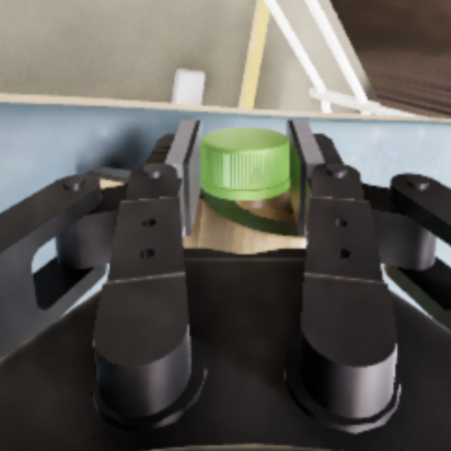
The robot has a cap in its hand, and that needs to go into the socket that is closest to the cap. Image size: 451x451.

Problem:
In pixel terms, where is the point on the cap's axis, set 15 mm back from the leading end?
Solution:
(245, 139)

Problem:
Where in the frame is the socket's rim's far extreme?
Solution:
(279, 184)

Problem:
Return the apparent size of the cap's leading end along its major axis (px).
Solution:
90 px

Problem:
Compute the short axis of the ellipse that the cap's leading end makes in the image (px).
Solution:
33 px

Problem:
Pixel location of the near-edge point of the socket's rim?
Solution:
(278, 220)

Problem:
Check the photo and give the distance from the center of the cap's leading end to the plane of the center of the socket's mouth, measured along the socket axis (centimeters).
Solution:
0.5 cm

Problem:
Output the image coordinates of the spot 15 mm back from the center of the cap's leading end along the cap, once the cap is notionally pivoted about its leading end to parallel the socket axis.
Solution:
(251, 139)

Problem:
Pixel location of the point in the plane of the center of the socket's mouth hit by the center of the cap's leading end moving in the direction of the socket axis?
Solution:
(243, 197)

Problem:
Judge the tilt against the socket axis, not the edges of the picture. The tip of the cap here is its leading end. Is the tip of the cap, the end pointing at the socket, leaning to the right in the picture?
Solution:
Yes

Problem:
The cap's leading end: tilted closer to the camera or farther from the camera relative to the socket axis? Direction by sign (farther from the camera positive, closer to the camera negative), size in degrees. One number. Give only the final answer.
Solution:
+0.8
